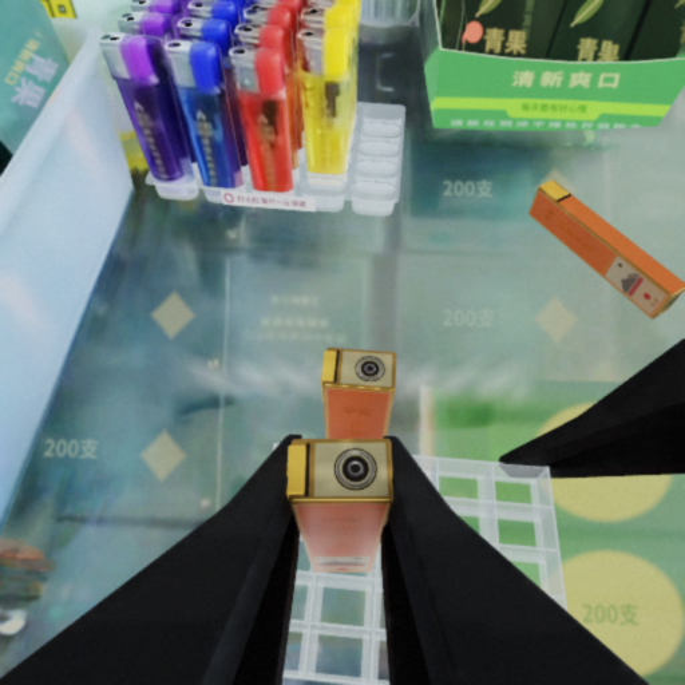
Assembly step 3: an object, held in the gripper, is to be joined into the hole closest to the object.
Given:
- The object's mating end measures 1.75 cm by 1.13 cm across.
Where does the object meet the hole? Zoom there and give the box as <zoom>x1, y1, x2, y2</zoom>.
<zoom>230, 430, 410, 610</zoom>
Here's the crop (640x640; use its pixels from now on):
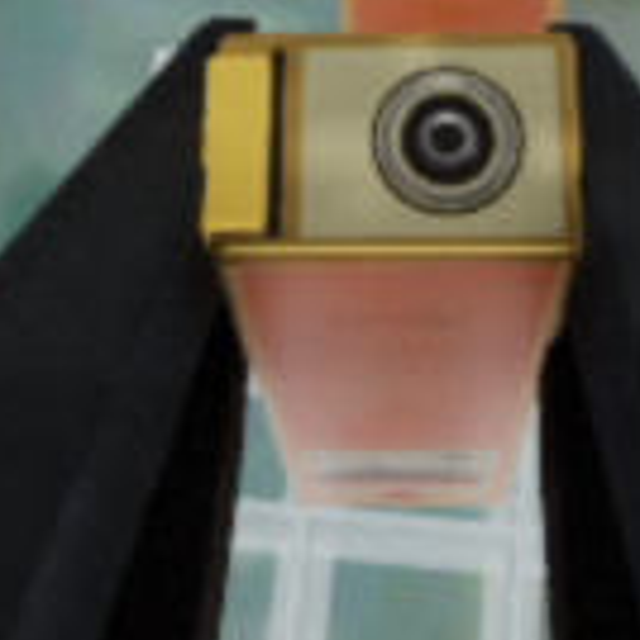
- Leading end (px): (401, 436)
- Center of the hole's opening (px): (418, 438)
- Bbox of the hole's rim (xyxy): [307, 354, 525, 525]
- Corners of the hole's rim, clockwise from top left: (324, 354), (525, 373), (517, 525), (307, 505)
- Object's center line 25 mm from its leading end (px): (400, 376)
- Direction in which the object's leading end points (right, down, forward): [0.00, 0.51, 0.86]
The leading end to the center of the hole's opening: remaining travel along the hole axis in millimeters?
Can't tell exactly when looking along the axis: about 8 to 27 mm. A look from the side would settle it.
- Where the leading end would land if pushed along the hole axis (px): (400, 467)
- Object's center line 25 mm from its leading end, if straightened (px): (403, 358)
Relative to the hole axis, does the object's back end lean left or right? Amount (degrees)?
0 degrees
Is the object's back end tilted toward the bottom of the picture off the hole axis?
Yes
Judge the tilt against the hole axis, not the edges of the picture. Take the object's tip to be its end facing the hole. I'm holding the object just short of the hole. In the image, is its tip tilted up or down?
Up
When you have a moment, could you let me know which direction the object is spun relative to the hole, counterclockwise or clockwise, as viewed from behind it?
Counterclockwise
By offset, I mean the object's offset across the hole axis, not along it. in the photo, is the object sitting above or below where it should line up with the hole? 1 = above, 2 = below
2
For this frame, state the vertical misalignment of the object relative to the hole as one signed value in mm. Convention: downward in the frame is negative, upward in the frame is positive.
-2 mm
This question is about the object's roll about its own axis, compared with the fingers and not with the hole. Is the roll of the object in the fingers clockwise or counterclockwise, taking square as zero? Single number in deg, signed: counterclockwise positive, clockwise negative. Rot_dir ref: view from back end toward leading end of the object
2
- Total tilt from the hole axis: 3 degrees
